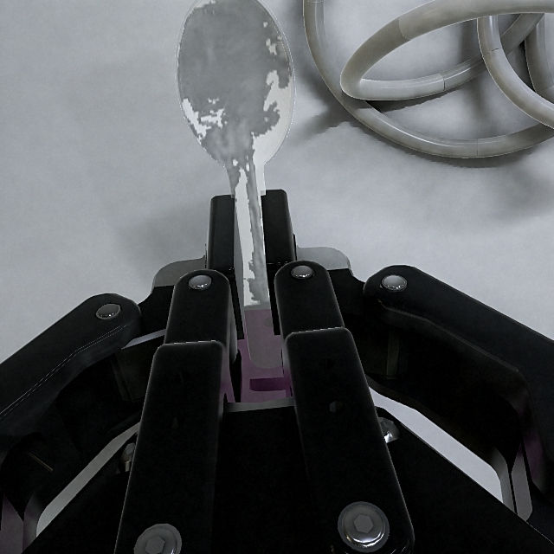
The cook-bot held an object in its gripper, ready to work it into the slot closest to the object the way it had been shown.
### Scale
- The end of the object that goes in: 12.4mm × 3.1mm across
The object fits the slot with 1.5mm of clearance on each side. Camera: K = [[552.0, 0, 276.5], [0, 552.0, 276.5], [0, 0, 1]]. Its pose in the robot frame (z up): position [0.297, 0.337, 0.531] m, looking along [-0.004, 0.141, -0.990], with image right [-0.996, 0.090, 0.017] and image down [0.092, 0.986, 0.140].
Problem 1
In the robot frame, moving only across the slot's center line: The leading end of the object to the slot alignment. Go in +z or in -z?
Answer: +z
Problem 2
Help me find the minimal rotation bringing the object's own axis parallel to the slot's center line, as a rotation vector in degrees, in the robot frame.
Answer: [1, 0, 0]
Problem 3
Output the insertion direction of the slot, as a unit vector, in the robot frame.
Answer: [0.00, 0.87, -0.49]
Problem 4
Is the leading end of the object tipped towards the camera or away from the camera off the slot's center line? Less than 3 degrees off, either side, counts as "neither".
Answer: neither
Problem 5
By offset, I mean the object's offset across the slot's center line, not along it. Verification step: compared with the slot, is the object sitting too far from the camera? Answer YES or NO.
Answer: YES
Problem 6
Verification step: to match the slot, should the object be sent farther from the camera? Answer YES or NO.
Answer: NO
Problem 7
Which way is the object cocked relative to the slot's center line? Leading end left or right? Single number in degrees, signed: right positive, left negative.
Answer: -0.1
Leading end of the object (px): [269, 366]
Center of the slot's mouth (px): [271, 384]
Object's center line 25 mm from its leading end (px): [263, 313]
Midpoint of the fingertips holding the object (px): [252, 224]
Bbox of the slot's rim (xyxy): [249, 376, 293, 391]
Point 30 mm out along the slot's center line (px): [264, 321]
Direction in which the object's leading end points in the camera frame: [0.07, 0.78, 0.62]
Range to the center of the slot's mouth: 19.8 cm
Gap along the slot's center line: 6.8 mm
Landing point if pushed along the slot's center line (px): [270, 379]
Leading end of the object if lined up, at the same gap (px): [269, 371]
